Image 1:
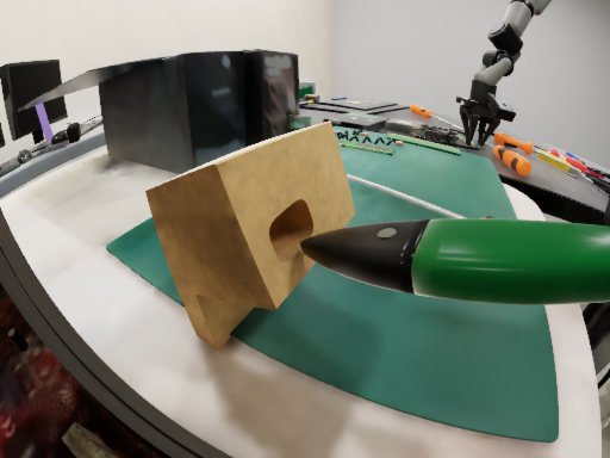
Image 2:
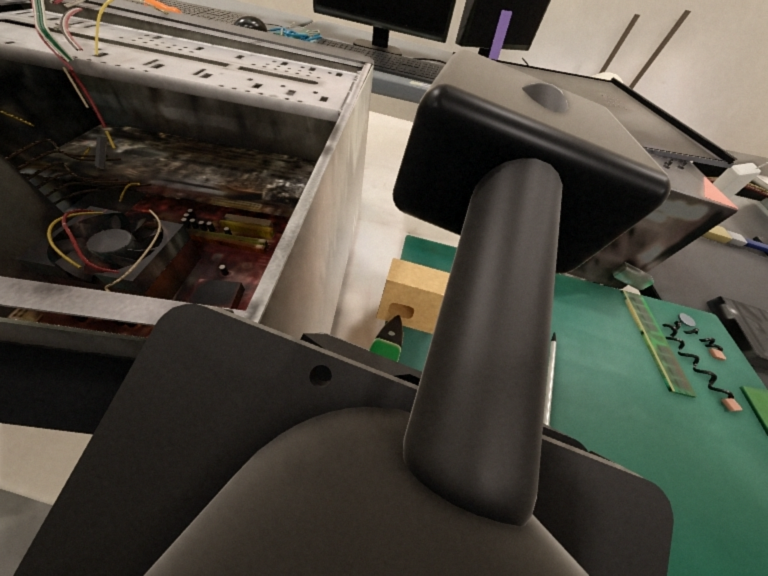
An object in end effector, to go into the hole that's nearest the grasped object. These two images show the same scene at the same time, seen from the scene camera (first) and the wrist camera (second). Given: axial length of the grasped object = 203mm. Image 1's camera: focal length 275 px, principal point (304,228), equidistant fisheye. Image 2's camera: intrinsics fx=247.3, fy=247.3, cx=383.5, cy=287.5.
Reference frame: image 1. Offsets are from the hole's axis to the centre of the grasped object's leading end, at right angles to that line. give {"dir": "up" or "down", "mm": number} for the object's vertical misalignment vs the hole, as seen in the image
{"dir": "down", "mm": 5.2}

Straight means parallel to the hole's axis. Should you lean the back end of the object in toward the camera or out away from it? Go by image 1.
away

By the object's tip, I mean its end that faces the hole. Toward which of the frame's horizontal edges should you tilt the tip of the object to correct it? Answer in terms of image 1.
Toward the bottom edge

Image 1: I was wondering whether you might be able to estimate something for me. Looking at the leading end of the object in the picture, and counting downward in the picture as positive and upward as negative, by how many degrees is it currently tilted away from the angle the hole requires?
-4°

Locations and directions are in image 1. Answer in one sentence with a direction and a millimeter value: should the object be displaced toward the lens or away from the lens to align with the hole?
It should be displaced 2.0 mm toward the lens.

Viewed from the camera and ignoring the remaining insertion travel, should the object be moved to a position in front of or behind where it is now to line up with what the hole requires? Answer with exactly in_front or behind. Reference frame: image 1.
in_front

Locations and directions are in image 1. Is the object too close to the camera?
No.
